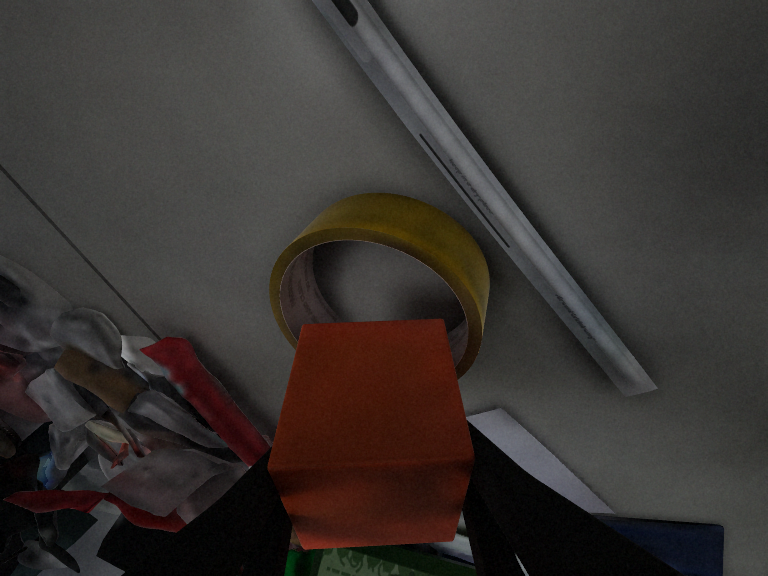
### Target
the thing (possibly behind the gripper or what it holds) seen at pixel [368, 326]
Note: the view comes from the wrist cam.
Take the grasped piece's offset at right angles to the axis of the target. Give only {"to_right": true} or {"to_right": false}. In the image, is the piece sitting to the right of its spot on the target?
{"to_right": true}
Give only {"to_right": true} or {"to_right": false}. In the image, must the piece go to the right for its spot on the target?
{"to_right": false}
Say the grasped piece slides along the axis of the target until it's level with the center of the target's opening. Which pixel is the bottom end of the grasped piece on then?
[384, 347]
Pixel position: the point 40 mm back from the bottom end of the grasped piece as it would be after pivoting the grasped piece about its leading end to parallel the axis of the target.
[332, 470]
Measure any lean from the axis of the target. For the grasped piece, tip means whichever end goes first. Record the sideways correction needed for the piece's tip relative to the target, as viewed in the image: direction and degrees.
Right, 18°
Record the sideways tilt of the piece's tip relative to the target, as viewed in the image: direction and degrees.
Left, 18°
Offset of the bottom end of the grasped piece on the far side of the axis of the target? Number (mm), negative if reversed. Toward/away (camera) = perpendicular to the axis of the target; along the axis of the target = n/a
7.8
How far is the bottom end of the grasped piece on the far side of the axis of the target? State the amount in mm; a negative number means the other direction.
7.8
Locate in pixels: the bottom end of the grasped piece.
[375, 368]
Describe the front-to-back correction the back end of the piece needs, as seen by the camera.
Leaning away from the camera
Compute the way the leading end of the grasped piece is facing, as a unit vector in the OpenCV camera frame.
[-0.04, -0.59, 0.80]
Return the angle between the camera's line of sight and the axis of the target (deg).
47 deg
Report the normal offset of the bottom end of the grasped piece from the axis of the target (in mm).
12.1 mm
